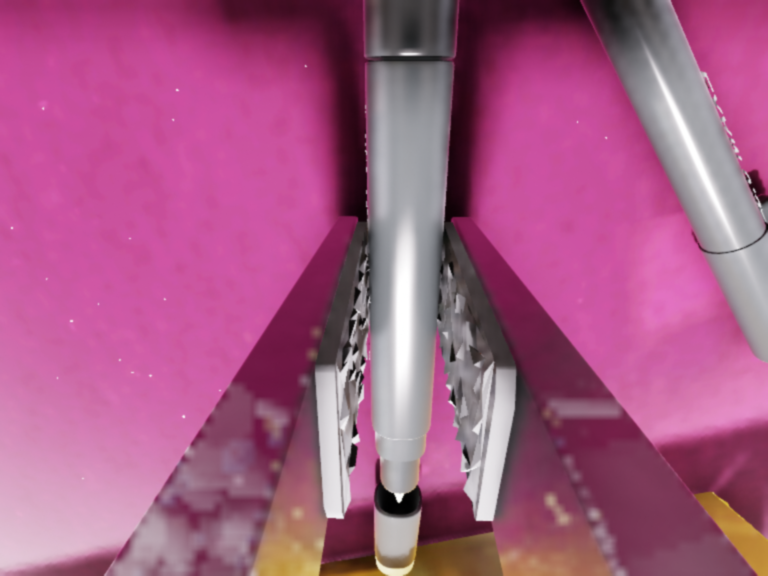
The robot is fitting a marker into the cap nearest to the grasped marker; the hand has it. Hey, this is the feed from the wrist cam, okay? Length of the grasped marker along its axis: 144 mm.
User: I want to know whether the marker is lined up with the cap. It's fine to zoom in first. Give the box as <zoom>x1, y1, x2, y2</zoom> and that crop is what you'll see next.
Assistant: <zoom>310, 430, 450, 570</zoom>
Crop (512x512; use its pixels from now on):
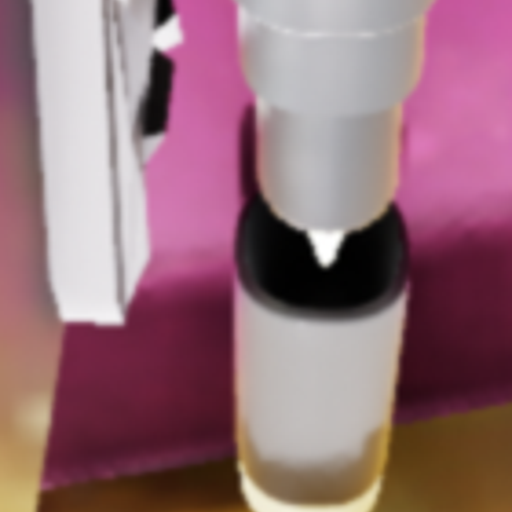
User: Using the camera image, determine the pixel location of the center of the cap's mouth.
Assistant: (322, 239)
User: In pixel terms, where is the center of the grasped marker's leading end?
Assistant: (325, 258)
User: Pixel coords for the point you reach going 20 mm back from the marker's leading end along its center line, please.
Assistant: (330, 63)
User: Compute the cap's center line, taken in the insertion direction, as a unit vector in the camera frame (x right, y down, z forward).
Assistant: [-0.02, 0.91, 0.42]
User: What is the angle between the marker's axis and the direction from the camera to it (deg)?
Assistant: 37.4 degrees
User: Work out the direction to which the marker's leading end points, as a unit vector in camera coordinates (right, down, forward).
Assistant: [0.00, 0.90, 0.44]
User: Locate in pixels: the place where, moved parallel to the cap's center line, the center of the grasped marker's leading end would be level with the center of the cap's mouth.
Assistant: (325, 266)
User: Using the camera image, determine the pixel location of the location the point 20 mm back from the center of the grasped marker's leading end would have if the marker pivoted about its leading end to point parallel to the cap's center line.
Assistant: (336, 58)
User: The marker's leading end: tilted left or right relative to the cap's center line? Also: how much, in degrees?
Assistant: right, 1.3 degrees
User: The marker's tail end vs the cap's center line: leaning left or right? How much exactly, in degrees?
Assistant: left, 1.3 degrees
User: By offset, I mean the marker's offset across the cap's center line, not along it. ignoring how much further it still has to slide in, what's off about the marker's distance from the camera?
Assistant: it's too close
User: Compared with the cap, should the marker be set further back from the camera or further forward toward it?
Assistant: Further back
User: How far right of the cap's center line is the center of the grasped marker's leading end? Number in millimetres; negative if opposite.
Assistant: +0.3
